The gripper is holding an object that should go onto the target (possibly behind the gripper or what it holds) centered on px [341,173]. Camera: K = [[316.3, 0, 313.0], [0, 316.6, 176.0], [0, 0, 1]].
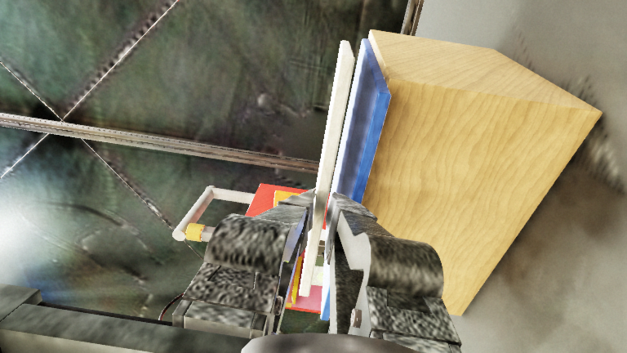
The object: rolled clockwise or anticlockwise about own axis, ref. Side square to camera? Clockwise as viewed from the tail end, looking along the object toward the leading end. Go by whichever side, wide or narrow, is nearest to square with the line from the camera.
clockwise

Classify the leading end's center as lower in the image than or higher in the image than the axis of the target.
higher

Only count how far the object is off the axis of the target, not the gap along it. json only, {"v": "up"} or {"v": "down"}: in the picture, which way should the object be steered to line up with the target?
{"v": "down"}

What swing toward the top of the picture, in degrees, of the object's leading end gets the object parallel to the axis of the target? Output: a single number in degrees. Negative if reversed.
1

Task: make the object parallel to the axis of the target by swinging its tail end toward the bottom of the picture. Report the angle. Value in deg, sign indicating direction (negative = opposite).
1

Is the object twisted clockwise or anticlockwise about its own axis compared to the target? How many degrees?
anticlockwise, 6 degrees

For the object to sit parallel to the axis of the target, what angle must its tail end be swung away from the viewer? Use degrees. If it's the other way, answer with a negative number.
-1

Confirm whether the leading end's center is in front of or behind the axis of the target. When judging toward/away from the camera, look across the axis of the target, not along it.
in front

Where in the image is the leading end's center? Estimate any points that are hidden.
(330, 160)

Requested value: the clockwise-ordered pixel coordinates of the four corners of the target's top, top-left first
(362, 37), (378, 91), (320, 321), (327, 206)

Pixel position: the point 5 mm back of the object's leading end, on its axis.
(322, 159)

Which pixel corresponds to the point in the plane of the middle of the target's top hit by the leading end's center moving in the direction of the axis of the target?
(348, 163)
